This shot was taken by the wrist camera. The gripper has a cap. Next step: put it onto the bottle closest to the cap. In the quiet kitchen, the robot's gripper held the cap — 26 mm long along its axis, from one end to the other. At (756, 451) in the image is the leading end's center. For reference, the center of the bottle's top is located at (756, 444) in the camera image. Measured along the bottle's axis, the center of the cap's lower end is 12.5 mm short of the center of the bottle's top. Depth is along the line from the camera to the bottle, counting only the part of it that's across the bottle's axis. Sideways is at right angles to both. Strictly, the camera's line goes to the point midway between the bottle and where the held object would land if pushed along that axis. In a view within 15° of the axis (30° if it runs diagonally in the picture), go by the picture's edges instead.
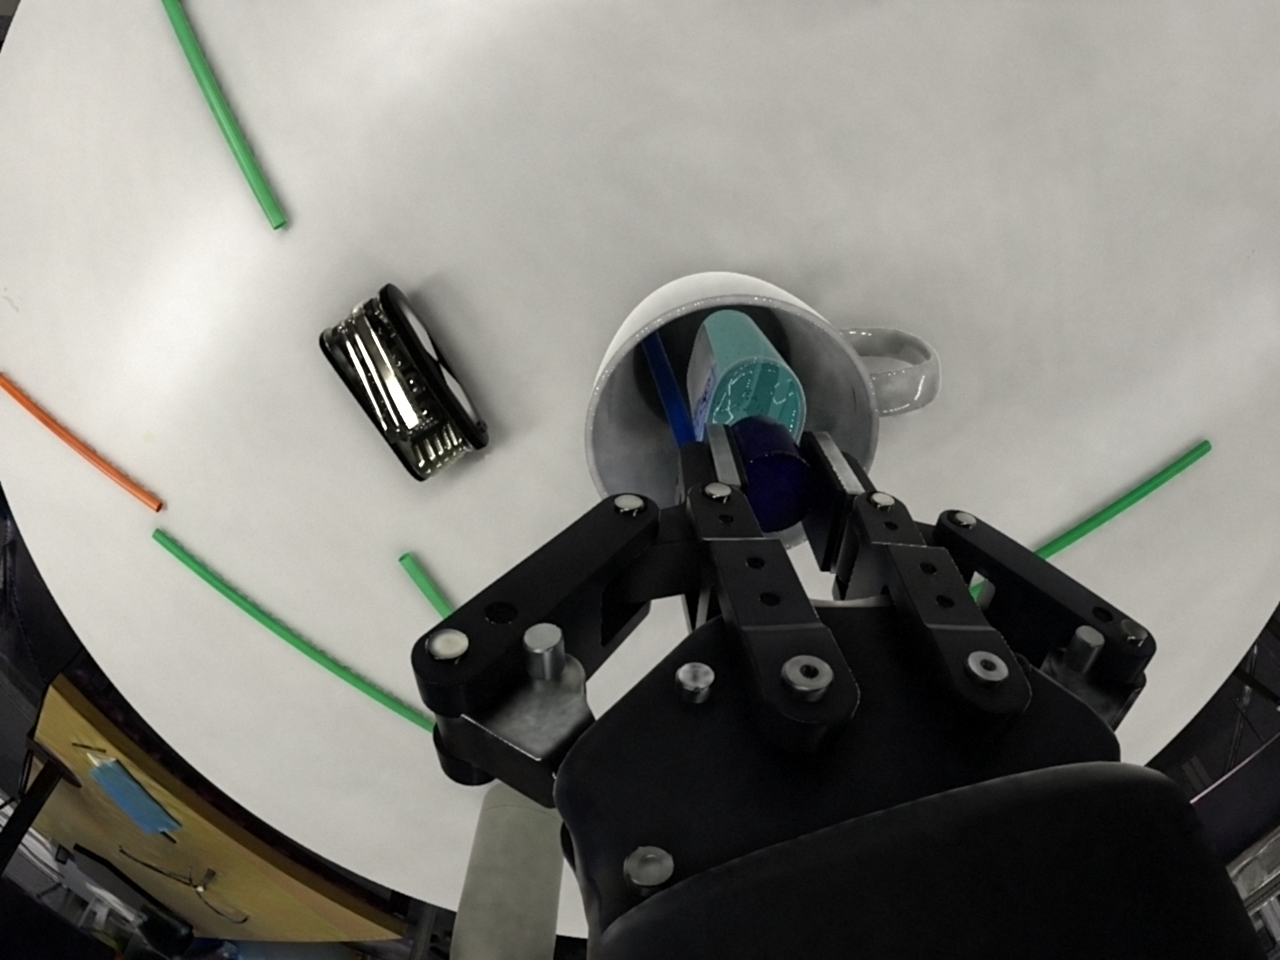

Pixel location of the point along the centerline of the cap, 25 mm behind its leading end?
(772, 492)

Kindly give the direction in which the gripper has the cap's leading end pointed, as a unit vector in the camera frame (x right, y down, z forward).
[0.01, -0.46, 0.89]

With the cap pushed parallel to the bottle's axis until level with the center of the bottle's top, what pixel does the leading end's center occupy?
(750, 433)

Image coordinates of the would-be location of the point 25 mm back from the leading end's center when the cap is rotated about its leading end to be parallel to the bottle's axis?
(770, 492)

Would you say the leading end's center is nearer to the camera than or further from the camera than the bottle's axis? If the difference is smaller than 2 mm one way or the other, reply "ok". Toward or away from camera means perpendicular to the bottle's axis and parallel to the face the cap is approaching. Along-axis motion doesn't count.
nearer

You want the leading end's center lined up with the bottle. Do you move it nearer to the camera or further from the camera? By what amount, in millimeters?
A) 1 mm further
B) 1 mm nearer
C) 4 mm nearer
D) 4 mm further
D
